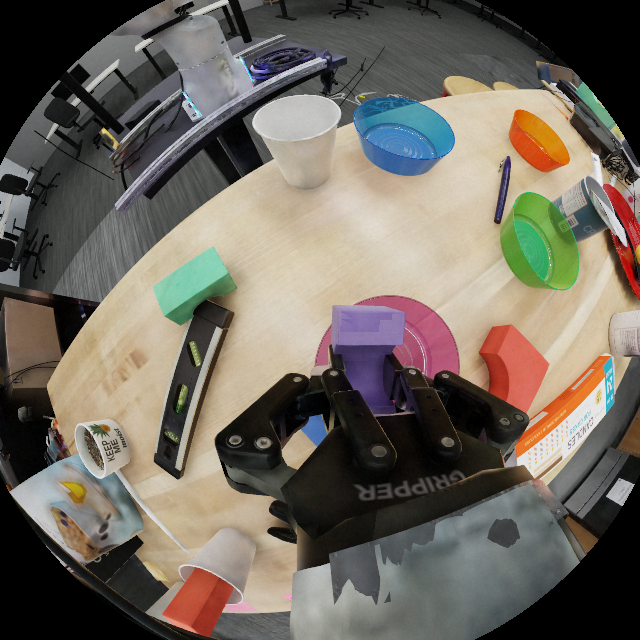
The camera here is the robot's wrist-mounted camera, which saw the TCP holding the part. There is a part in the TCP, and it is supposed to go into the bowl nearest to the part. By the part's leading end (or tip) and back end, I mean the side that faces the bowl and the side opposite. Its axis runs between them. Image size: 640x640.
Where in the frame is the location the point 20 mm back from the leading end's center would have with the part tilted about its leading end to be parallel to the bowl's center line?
[358, 360]
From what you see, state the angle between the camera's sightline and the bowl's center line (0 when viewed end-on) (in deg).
14
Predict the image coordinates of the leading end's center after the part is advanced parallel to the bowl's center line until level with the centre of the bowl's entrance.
[355, 357]
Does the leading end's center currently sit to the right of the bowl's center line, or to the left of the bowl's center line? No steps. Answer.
left
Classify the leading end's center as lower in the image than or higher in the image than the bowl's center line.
higher
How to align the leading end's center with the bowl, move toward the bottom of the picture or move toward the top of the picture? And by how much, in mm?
11.6 mm down
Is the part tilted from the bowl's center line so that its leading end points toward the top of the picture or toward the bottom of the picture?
up
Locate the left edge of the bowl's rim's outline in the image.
[315, 372]
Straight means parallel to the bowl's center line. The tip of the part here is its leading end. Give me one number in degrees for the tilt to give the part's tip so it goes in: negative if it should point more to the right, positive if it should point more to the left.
-8°
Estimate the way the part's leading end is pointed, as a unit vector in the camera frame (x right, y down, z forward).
[-0.05, -0.14, 0.99]
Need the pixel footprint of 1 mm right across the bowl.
1.3
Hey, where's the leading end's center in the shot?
[356, 358]
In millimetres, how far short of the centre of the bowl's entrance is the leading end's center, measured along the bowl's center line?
Can't tell exactly when looking along the axis: about 2 to 22 mm. A side view would settle it.
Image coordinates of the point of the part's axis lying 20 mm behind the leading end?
[362, 367]
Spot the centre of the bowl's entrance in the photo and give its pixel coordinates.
[391, 371]
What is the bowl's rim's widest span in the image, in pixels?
147
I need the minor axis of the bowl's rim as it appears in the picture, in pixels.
140
